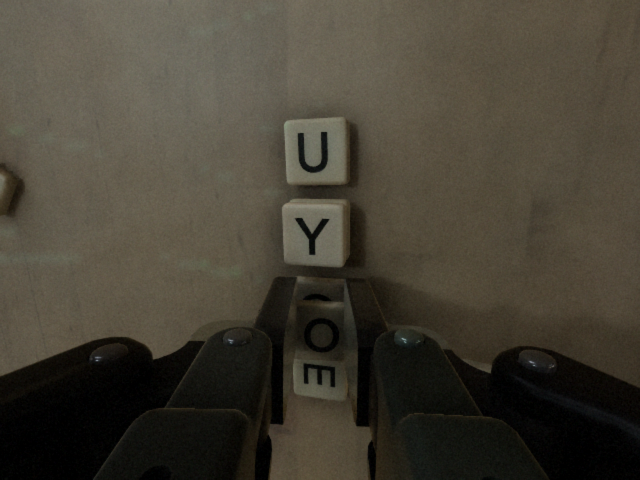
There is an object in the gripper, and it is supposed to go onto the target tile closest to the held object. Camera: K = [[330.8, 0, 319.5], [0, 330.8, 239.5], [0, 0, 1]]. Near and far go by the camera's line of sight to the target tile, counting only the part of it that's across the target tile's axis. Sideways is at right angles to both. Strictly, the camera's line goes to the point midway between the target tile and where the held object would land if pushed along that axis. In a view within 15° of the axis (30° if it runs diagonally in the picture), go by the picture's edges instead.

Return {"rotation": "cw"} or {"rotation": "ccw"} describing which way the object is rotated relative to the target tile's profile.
{"rotation": "cw"}
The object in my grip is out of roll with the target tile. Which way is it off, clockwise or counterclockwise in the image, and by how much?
Clockwise, by 3°.
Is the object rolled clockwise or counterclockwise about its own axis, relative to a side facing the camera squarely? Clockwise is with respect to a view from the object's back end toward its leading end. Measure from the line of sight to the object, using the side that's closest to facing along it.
Counterclockwise
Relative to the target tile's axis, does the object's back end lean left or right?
Right
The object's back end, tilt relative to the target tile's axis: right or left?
Right
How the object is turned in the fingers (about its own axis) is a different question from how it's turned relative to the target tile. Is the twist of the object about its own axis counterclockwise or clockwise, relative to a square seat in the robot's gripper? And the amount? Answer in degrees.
0°
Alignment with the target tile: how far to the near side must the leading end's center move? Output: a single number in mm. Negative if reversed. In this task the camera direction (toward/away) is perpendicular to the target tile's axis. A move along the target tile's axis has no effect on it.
3.8
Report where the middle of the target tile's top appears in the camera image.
x=318, y=309
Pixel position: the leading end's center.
x=321, y=327
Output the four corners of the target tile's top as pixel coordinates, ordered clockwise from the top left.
x=289, y=279, x=347, y=283, x=347, y=338, x=291, y=332
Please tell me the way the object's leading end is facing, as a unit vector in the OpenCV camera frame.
[0.05, -0.24, 0.97]
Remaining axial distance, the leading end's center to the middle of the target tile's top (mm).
2.9 mm
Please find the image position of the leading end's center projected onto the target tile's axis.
x=315, y=313
